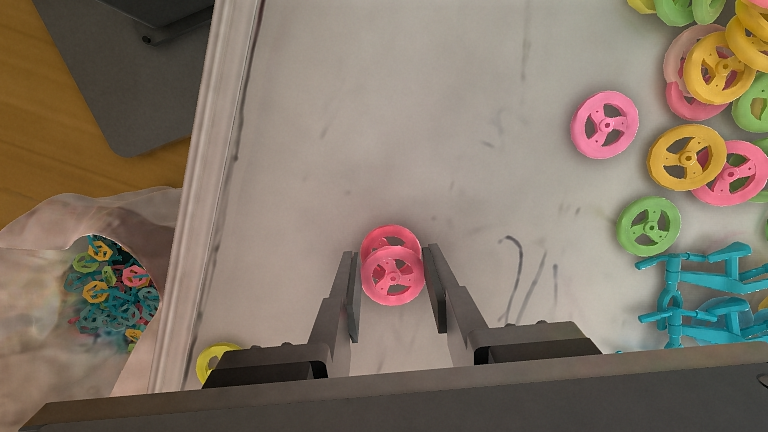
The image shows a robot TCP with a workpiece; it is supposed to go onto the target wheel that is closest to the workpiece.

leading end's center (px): x=392, y=273
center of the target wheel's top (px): x=390, y=255
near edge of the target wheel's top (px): x=388, y=226
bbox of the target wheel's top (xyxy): [360, 226, 420, 283]
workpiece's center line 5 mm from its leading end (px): x=393, y=278
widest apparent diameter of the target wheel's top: 60 px
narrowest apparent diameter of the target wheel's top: 57 px
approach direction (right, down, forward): [0.00, -0.21, 0.98]
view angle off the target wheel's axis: 19 deg
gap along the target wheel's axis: 10.7 mm
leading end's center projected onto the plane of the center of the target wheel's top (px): x=392, y=265
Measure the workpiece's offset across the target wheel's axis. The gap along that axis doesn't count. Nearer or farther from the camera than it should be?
farther
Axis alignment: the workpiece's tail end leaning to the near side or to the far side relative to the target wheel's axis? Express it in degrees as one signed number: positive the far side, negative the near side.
+8
